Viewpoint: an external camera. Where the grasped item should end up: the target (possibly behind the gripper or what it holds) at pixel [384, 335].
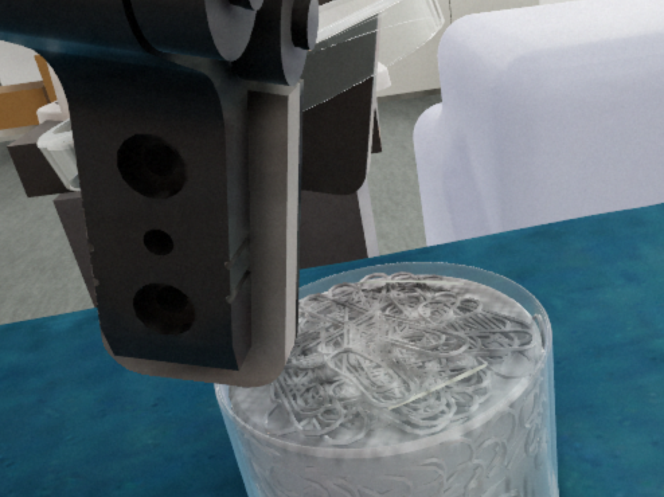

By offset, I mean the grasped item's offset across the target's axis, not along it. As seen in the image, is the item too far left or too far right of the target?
Too far left

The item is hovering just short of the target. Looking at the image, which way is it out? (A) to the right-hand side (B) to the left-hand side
B

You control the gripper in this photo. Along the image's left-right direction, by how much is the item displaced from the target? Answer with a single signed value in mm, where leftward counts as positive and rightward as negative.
+11.8 mm

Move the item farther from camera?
No

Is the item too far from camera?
Yes

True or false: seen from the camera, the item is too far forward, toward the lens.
False

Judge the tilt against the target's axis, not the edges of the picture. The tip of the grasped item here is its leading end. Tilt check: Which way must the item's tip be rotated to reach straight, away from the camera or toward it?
The tip must be rotated 4° away from the camera.

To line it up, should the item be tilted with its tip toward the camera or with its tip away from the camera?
Tilt it 4° with its tip away from the camera.

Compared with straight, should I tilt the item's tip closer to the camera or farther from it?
Farther from the camera.

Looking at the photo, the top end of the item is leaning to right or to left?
left

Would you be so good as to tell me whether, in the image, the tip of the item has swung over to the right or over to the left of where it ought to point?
It has swung 15° over to the right.
